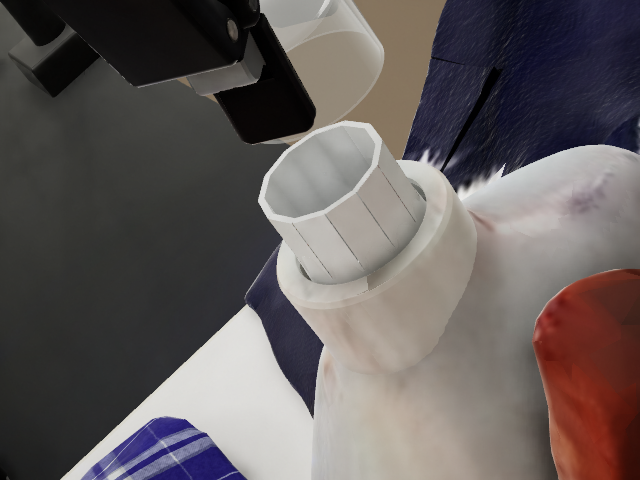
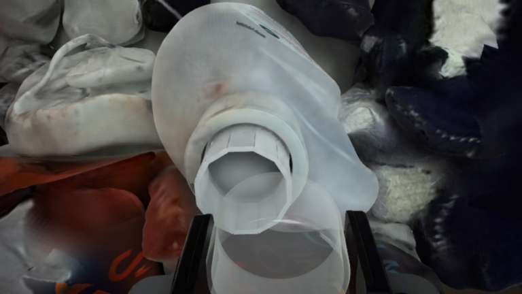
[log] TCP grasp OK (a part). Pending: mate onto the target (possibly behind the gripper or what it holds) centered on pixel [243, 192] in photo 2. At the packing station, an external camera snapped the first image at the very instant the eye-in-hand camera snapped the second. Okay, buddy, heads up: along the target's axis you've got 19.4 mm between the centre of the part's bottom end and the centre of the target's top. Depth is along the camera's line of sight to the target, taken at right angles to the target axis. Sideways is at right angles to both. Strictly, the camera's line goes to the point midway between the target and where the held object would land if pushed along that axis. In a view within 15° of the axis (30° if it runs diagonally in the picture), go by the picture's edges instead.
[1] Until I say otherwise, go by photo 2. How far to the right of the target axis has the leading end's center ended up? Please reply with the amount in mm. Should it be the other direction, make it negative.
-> 13.5

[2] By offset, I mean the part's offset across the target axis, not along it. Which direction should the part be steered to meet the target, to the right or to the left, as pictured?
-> It should be steered to the left.

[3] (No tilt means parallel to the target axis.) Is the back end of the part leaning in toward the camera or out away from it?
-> away

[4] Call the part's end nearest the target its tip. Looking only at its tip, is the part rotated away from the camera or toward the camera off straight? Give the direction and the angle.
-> Toward the camera, 2.3°

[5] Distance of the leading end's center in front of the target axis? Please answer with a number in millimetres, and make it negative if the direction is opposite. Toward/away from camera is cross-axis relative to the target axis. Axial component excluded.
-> -4.6

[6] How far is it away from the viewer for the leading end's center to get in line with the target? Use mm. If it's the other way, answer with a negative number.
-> -4.6
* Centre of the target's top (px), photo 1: (319, 170)
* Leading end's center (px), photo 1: (309, 85)
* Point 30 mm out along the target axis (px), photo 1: (265, 94)
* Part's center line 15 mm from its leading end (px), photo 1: (284, 46)
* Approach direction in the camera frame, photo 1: [0.48, 0.66, 0.58]
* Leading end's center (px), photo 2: (277, 229)
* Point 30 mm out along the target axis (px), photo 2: (238, 233)
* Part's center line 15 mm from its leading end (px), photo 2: (277, 256)
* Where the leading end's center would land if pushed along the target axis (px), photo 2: (276, 203)
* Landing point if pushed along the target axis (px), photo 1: (342, 134)
